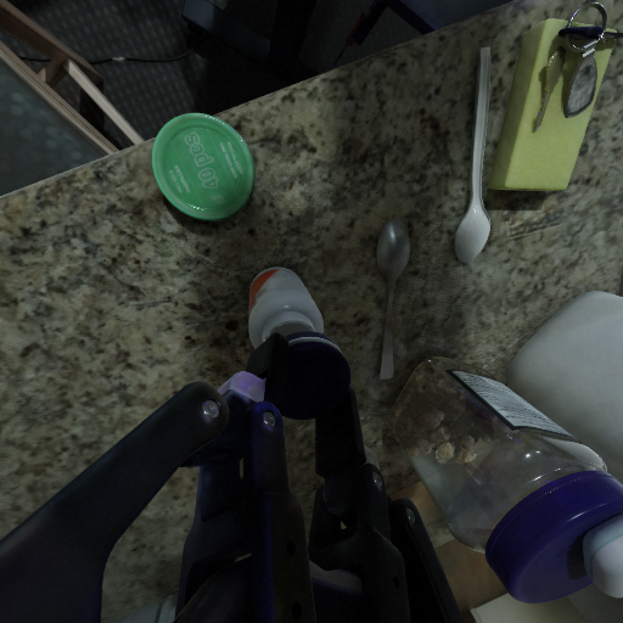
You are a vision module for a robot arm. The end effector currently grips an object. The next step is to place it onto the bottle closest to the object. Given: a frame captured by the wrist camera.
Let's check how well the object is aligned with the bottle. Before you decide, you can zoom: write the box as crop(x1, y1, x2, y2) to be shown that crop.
crop(210, 280, 390, 460)
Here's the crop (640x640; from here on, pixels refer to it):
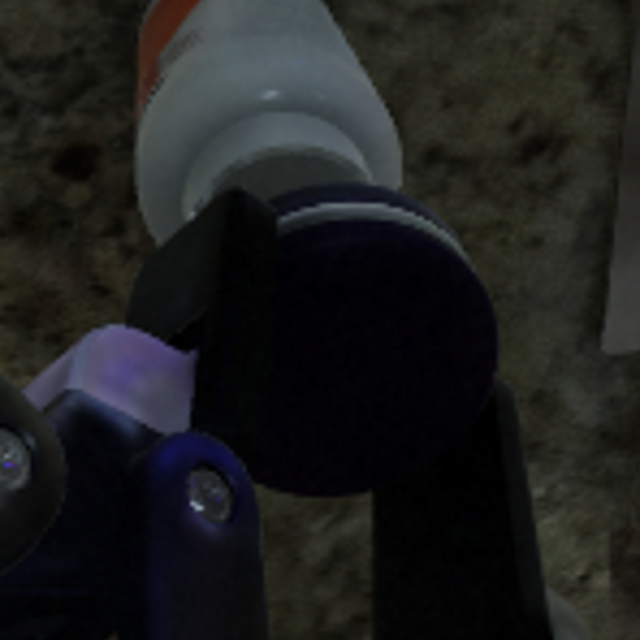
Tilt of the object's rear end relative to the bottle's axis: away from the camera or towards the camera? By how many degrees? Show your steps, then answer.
Leading end at [330, 312]
10 mm back along its center line: [343, 356]
If it were straight, that would be at [343, 356]
The difference has a component of 0.2 px away from the camera
At about 6.42 px/mm, that's 0.2 / 6.42 = 0.0 mm
Its rear end leans asin(0.0 / 10) = 0° that way
Answer: 0 deg
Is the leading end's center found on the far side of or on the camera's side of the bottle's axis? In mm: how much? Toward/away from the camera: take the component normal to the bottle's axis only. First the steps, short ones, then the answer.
Leading end at [330, 312], bottle at [288, 236]
Gap along the axis ≈ 34.4 mm
Pushed straight on, it lands at [294, 198]
Its miss has a component of 34.3 px towards the camera
Scale that way ≈ 5.2 px/mm
Offset = 34.3 / 5.2 = 6.6 mm
Answer: camera's side, 6.6 mm
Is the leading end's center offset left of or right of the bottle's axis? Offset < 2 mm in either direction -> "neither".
right
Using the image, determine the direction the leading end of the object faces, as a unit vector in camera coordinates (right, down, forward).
[-0.20, -0.38, 0.91]
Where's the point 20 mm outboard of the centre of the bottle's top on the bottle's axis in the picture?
[306, 300]
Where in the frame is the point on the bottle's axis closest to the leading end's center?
[321, 356]
